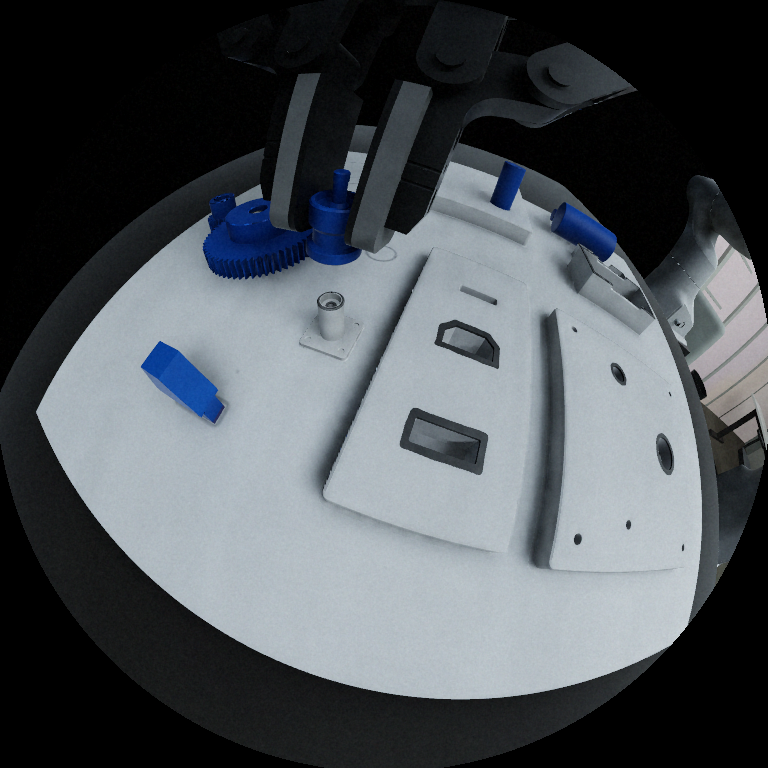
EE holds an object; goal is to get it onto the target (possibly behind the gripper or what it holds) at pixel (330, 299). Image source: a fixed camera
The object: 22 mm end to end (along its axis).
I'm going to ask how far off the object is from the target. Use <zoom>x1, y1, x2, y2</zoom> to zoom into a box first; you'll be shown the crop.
<zoom>220, 130, 460, 370</zoom>
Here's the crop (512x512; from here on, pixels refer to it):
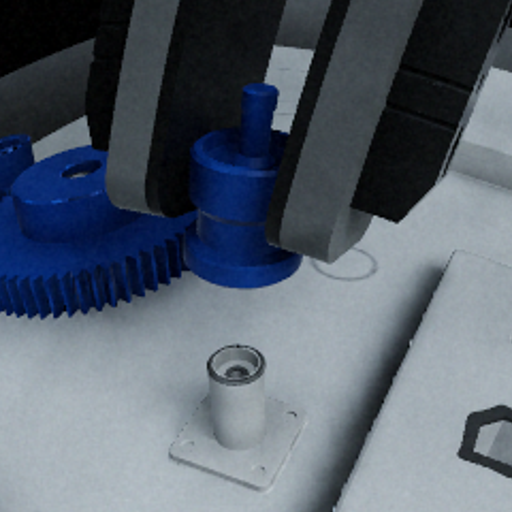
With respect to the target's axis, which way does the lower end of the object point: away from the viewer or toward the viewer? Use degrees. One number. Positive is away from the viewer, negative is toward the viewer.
+2
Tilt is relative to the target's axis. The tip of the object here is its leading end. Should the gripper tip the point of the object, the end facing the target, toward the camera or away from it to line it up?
Toward the camera
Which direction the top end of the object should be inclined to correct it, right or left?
It should be inclined to the left.
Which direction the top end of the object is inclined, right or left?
It is inclined to the right.
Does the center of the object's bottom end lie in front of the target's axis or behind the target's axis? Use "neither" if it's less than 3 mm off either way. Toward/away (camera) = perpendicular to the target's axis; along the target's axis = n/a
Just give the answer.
neither
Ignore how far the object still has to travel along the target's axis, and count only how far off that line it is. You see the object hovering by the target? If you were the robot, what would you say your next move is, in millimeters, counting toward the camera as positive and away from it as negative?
+1.2 mm
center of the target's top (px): [236, 362]
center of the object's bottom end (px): [242, 256]
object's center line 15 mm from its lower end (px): [253, 147]
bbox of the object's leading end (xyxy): [182, 226, 301, 291]
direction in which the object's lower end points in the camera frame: [-0.19, 0.46, 0.87]
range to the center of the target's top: 8.2 cm
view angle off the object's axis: 56°
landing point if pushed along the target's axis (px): [243, 356]
